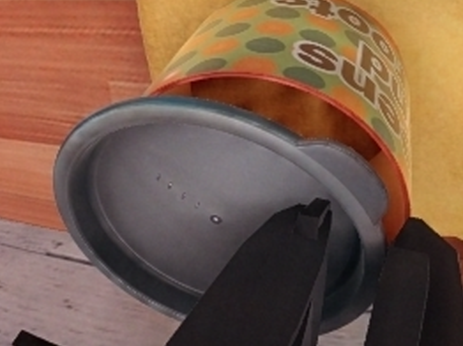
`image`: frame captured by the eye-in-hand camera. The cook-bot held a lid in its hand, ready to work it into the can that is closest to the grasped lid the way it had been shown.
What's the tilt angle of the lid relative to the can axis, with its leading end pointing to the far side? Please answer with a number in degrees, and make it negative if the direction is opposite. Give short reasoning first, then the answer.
Leading end at (219, 222)
10 mm back along its center line: (202, 262)
If it were straight, that would be at (204, 259)
The difference has a component of 3.7 px to the far side
At about 3.47 px/mm, that's 3.7 / 3.47 = 1.1 mm
Its back end leans asin(1.1 / 10) = 6° that way, so its leading end points to the near side
Answer: -6

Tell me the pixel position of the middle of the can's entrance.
(251, 213)

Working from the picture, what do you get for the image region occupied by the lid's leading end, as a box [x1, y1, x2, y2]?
[90, 105, 362, 304]

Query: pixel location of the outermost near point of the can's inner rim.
(302, 89)

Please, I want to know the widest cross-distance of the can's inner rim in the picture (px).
299

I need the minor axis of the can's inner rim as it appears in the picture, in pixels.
223

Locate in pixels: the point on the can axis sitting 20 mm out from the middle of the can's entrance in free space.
(225, 287)

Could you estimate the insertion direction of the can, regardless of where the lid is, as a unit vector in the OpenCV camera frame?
[0.20, -0.60, 0.78]

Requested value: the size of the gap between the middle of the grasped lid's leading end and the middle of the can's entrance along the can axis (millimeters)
5.7

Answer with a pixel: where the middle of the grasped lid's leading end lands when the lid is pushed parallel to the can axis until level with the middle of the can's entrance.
(226, 204)
